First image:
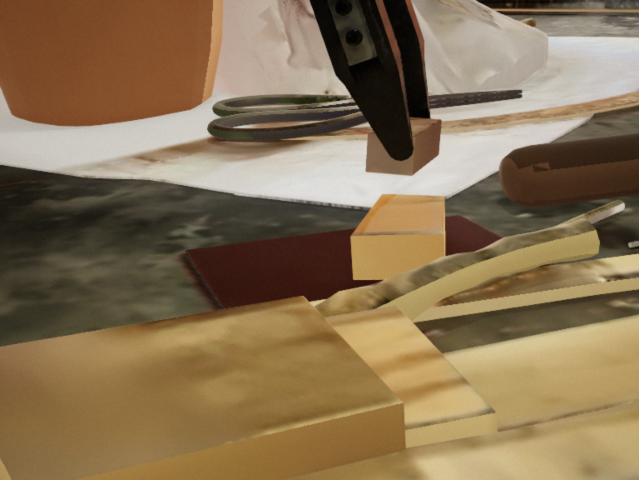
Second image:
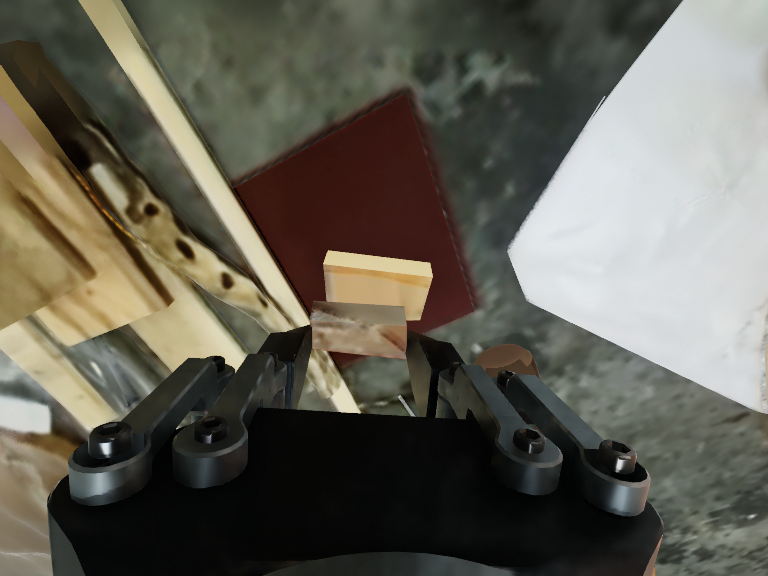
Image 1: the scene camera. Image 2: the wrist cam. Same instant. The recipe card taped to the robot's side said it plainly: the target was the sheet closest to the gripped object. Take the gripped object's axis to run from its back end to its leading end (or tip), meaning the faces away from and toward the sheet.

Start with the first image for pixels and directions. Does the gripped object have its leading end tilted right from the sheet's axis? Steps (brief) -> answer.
Leading end at [403, 163]
10 mm back along its center line: [405, 135]
If it were straight, that would be at [402, 136]
The difference has a component of 3.1 px right
At about 2.84 px/mm, that's 3.1 / 2.84 = 1.1 mm
Its back end leans asin(1.1 / 10) = 6° that way, so its leading end points left
=> No

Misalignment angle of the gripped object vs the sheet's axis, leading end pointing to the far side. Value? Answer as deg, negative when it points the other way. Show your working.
If it were straight, the gripped object would be seen about 76° from end-on
It's seen about 79° from end-on
Its back end leans 79 - 76 = 3° to the far side, so its leading end points to the near side
=> -3

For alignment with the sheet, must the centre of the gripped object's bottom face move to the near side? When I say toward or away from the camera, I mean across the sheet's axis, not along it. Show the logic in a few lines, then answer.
The first image: leading end at [403, 163], sheet at [367, 262]
The second image: leading end at [360, 320], sheet at [367, 255]
Let g be the gap along the axis, d the offset away from the first image's camera, and s the offset to the right in the first image
s ≈ 14.8 mm
In the first image it looks 34.5 mm out along the axis: 0.94 g + 0.34 d - 0.01 s = 34.5
In the second image it looks 1.2 mm across the axis (right is positive): 0.97 d + 0.25 s = 1.2
Solving: g = 37.8 mm, d = -2.6 mm
=> No
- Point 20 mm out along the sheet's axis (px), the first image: [364, 211]
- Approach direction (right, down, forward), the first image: [0.06, 0.95, 0.31]
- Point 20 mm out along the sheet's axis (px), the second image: [364, 272]
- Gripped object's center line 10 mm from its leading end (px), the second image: [360, 335]
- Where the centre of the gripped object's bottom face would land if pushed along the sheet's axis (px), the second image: [365, 281]
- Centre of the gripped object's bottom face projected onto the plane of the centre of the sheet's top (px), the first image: [407, 263]
